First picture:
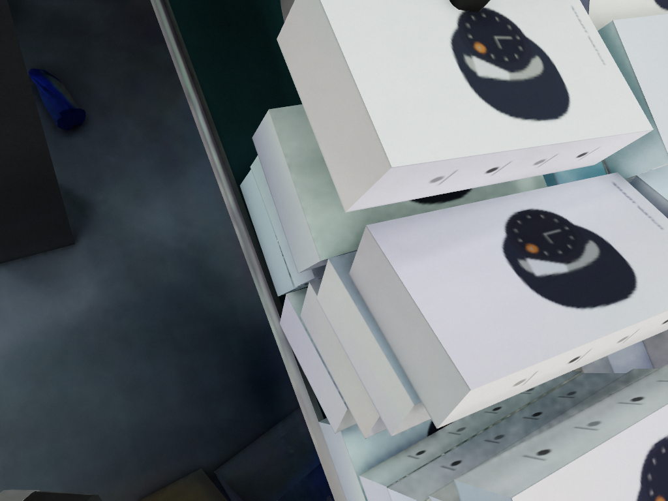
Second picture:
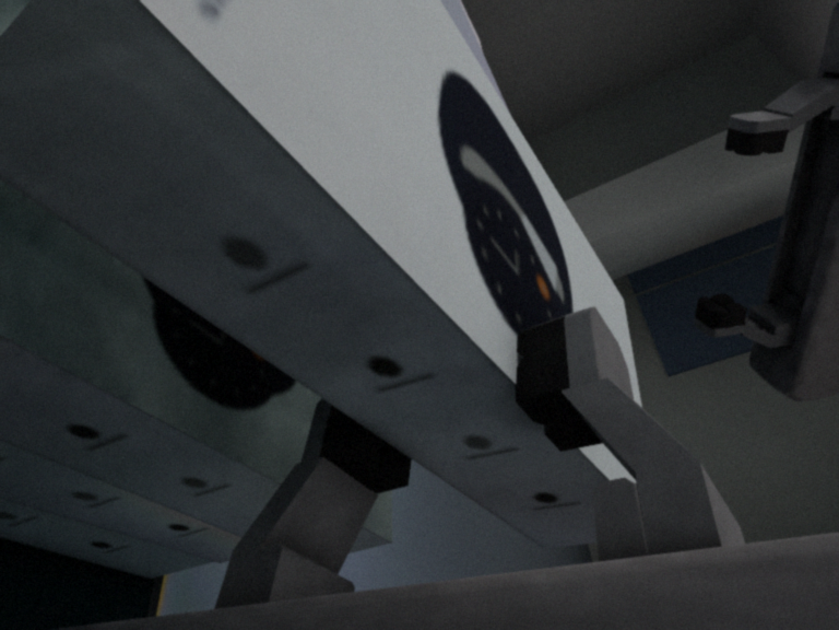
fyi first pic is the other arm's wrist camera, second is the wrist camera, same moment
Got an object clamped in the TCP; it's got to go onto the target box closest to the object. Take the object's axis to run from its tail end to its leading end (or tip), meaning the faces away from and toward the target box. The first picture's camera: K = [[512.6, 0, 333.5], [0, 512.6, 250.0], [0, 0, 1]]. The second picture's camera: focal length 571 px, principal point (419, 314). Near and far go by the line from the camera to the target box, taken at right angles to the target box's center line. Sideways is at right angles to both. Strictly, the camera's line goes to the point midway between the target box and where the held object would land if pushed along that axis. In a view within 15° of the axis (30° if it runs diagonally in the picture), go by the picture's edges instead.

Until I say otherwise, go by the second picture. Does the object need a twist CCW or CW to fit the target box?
It needs a 2° twist CCW.
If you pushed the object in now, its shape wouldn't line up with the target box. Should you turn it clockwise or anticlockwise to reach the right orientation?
Turn it anticlockwise.
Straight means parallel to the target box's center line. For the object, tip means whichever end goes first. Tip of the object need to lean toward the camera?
Yes
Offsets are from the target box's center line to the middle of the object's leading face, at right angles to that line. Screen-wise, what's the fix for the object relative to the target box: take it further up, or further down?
Take it further up on the screen.
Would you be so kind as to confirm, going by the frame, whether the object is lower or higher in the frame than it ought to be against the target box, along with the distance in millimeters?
Lower, 11 mm
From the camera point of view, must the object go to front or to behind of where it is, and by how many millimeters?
To front, 1 mm
